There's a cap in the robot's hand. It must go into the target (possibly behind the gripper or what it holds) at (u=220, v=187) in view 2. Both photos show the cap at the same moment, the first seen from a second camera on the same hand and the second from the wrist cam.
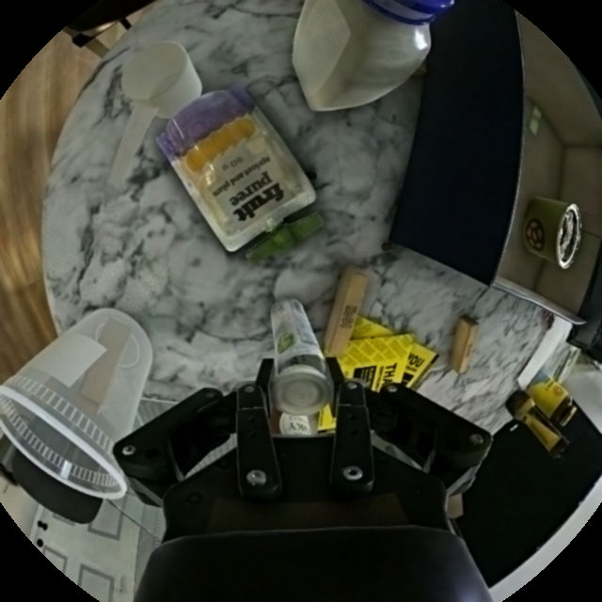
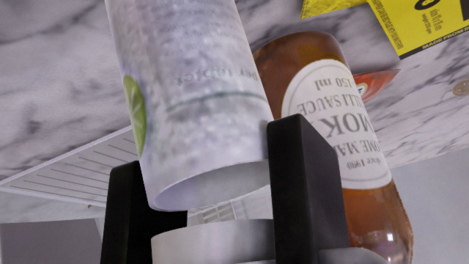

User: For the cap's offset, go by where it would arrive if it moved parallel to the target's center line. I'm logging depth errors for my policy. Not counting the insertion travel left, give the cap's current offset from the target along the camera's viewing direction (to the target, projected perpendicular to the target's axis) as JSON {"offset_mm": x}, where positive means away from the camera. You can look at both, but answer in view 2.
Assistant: {"offset_mm": 2}

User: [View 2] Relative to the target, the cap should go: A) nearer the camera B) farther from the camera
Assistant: A

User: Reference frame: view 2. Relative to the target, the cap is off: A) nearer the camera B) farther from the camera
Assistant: B

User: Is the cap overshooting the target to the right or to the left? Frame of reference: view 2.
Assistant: left

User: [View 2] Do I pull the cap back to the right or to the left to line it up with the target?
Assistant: right

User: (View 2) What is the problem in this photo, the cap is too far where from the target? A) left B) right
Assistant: A

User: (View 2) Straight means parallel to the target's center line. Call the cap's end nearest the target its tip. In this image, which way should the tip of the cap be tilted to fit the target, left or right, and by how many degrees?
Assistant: Left, 8 degrees

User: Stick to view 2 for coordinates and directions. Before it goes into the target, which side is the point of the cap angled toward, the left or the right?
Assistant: It's angled toward the right.

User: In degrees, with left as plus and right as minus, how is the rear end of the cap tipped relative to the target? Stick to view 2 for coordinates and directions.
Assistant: +8°
